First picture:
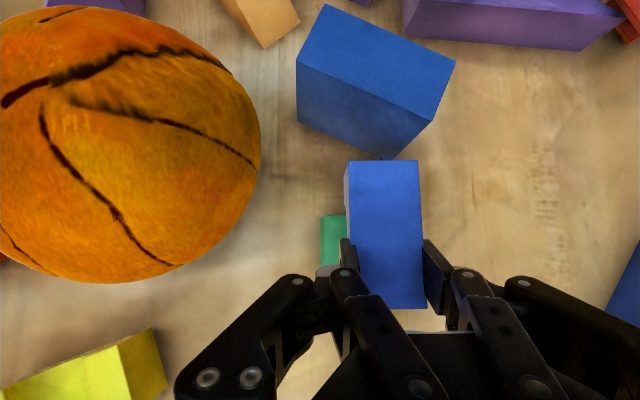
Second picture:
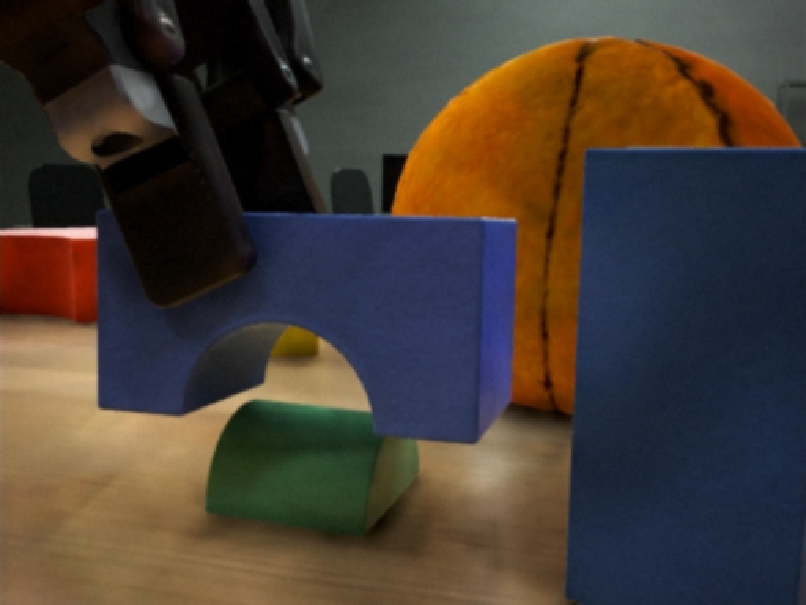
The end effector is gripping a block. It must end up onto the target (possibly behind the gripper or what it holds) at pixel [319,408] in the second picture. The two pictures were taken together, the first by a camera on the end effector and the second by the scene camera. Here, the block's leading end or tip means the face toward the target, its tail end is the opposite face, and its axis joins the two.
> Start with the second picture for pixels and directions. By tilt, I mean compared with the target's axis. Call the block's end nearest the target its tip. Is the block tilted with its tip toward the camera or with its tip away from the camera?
It's tilted 4° with its tip toward the camera.
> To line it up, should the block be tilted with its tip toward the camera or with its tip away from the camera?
Tilt it 4° with its tip away from the camera.
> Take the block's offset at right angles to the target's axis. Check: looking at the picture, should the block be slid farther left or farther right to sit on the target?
Farther right
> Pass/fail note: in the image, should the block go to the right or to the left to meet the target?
To the right
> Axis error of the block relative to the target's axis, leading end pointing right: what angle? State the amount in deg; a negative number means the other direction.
-1
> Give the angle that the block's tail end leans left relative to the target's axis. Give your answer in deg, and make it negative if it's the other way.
-1
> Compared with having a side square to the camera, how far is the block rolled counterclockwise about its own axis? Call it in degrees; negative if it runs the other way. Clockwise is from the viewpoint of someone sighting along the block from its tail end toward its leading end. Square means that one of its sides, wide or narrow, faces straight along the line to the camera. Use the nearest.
-22
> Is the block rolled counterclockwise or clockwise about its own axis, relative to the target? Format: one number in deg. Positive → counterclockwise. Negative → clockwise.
1
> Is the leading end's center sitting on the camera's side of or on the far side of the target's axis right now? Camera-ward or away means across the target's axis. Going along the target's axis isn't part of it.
camera's side
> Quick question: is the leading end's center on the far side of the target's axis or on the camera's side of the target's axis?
camera's side
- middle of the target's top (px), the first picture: [350, 242]
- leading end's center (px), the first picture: [374, 235]
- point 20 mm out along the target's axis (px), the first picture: [355, 241]
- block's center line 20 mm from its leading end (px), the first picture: [380, 233]
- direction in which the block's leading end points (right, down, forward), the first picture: [0.00, 0.15, 0.99]
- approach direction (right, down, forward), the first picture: [-0.06, 0.16, 0.99]
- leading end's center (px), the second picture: [312, 407]
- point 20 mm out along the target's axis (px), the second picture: [319, 318]
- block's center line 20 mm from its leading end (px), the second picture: [313, 308]
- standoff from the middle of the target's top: 4.6 mm
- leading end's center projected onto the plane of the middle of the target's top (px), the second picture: [312, 429]
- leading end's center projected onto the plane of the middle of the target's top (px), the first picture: [372, 235]
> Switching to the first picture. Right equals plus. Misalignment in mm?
14.2 mm
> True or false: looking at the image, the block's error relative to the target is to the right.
True
